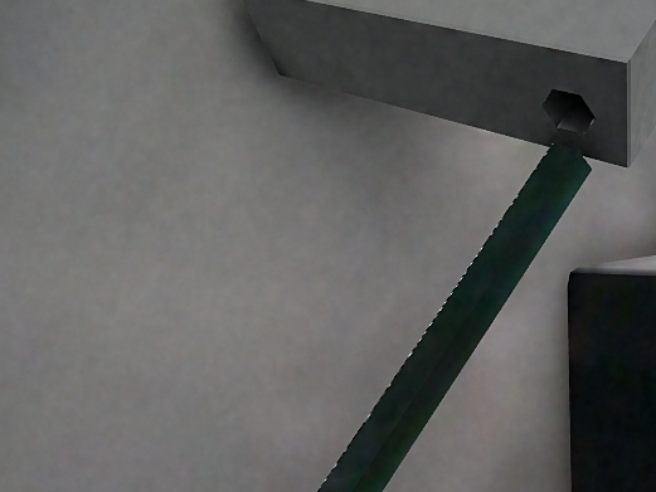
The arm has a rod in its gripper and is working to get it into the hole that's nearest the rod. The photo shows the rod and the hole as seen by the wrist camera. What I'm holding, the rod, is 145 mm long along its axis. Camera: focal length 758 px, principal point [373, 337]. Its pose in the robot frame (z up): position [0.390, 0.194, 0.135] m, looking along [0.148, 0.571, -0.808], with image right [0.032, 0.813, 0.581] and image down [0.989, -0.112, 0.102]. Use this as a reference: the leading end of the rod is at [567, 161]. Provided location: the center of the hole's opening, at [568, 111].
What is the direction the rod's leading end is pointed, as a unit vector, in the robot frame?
[-0.74, 0.67, 0.05]
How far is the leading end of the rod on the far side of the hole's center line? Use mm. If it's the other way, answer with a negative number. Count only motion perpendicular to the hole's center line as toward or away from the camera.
5.9
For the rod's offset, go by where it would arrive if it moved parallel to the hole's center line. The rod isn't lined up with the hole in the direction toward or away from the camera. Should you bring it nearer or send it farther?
Nearer
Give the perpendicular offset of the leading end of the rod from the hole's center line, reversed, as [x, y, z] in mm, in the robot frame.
[-4.7, -4.8, 2.3]
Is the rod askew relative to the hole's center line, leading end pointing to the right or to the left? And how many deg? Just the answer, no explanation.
0°
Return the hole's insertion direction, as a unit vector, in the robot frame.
[-0.72, 0.70, 0.00]
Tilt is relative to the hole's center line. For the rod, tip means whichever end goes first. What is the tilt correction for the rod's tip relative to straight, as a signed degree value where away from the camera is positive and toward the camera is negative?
+3°
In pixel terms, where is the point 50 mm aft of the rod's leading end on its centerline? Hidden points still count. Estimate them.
[385, 436]
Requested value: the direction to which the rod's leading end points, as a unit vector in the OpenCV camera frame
[0.55, -0.80, 0.23]
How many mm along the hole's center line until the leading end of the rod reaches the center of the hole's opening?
2.9 mm
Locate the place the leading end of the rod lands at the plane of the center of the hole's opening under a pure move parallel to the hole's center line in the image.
[577, 147]
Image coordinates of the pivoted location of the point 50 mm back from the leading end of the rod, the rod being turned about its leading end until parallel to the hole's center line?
[389, 434]
